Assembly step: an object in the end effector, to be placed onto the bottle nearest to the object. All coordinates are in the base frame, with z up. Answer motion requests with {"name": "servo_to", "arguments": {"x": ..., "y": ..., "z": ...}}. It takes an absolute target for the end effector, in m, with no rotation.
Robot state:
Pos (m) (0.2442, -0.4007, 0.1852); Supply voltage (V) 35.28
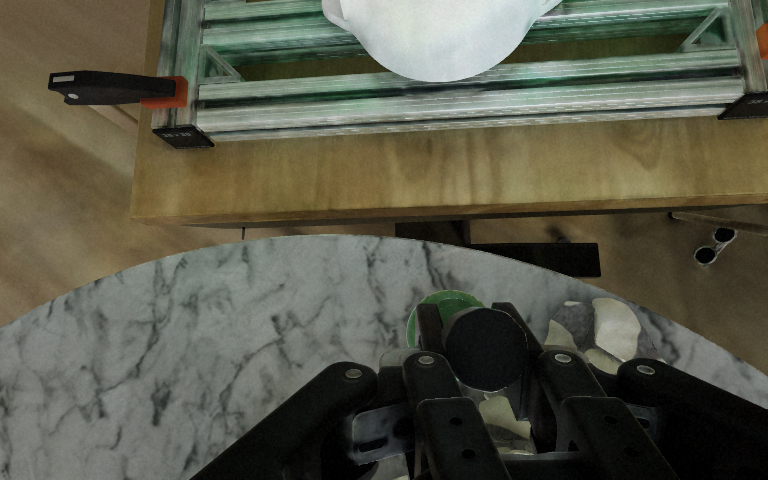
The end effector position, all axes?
(0.2442, -0.4007, 0.1852)
